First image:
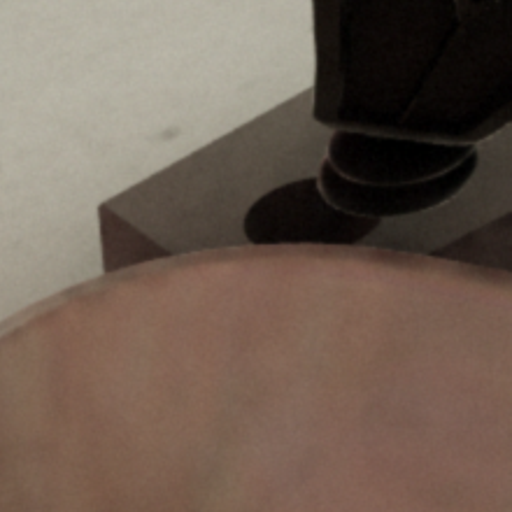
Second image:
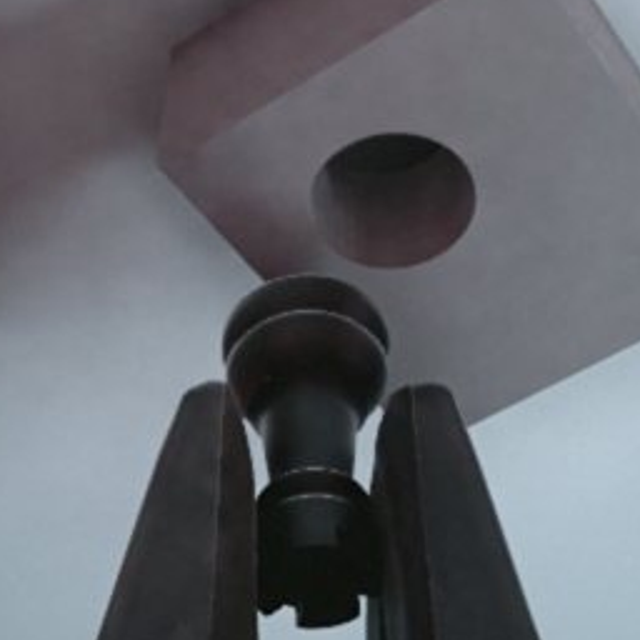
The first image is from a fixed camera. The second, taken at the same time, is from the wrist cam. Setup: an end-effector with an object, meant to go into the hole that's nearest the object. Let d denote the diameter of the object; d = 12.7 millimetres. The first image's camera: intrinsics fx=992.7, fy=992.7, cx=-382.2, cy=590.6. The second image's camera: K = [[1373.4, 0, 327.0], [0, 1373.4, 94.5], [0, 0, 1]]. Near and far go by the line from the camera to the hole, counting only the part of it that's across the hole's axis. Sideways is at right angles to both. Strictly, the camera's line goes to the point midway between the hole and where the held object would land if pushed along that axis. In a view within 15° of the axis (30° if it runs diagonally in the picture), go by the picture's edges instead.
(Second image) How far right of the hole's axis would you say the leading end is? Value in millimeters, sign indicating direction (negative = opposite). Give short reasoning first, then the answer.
Leading end at [305, 333], hole at [392, 202]
Gap along the axis ≈ 8.6 mm
Pushed straight in, it lands at [303, 262]
Its miss has a component of 92.8 px left
Scale that way ≈ 12.38 px/mm
Offset = 92.8 / 12.38 = 7.5 mm
Final answer: -7.5
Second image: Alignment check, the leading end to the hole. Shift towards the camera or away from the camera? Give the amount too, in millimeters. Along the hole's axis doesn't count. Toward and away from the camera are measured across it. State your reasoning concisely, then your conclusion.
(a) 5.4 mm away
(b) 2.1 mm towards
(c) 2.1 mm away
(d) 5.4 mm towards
The second image: leading end at [305, 333], hole at [392, 202]
The first image: leading end at [392, 179], hole at [312, 215]
Let g be the gap along the axis, d the offset away from the second image's camera, and s the offset to the right in the second image
s ≈ -7.5 mm
In the second image it looks 9.1 mm out along the axis: 0.59 g + 0.8 d + 0.05 s = 9.1
In the first image it looks 6.5 mm across the axis (right is positive): 0.99 d - 0.15 s = 6.5
Solving: g = 8.7 mm, d = 5.4 mm
Final answer: d
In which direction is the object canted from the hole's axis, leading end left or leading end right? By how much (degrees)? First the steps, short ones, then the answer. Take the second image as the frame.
Leading end at [305, 333]
20 mm back along its center line: [314, 552]
If it were straight, that would be at [310, 543]
The difference has a component of 3.3 px right
At about 15.56 px/mm, that's 3.3 / 15.56 = 0.2 mm
Its rear end leans asin(0.2 / 20) = 1° that way, so its leading end points left
Final answer: Left, 1°
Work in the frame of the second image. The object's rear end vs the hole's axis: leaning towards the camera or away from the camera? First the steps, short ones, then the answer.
Leading end at [305, 333]
20 mm back along its center line: [314, 552]
If it were straight, that would be at [310, 543]
The difference has a component of 9.2 px away from the camera
At about 10.57 px/mm, that's 9.2 / 10.57 = 0.9 mm
Its rear end leans asin(0.9 / 20) = 3° that way, so its leading end points towards the camera
Final answer: Away
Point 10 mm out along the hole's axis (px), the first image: [319, 137]
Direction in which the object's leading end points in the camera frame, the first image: [0.38, 0.57, 0.73]
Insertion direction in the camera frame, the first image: [0.42, 0.56, 0.71]
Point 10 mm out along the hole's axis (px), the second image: [402, 283]
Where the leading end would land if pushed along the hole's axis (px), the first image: [381, 247]
